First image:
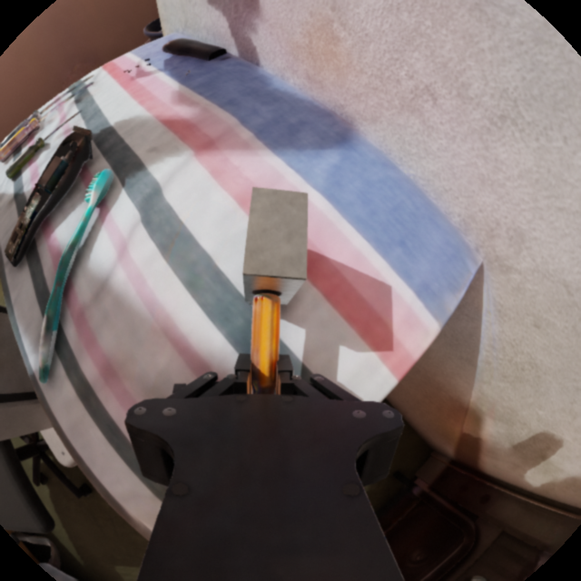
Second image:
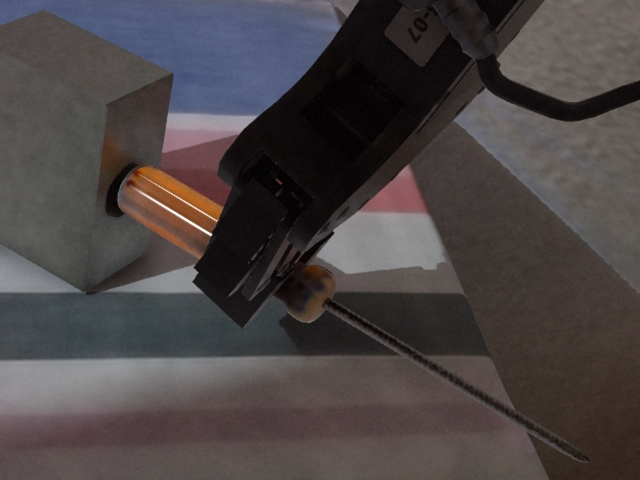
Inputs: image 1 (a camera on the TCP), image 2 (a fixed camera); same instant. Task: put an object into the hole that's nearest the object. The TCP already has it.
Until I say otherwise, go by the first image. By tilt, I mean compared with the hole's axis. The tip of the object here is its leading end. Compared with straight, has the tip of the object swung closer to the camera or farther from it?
closer
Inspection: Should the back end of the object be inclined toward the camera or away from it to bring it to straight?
The back end should be inclined 4° toward the camera.
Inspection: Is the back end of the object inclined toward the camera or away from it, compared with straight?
The back end is inclined 4° away from the camera.
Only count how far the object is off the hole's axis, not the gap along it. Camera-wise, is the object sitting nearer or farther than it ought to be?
nearer
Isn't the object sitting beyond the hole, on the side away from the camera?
No
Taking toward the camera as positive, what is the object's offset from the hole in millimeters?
3 mm
